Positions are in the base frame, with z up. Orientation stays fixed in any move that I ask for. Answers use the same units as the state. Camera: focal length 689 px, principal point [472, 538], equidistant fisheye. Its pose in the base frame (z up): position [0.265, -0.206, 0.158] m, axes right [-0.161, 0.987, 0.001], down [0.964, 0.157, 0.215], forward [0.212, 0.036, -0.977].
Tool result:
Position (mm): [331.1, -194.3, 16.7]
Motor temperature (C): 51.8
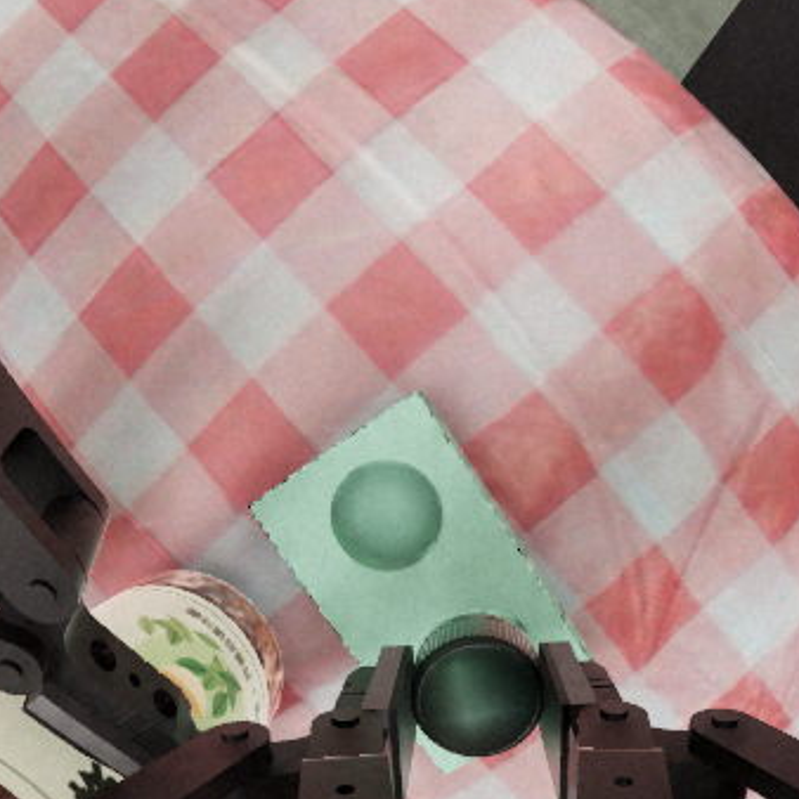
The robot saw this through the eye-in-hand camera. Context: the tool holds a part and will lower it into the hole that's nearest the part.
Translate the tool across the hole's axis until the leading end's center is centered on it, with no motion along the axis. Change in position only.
[8.7, 3.8, 0.0]

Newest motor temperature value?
51.8 C
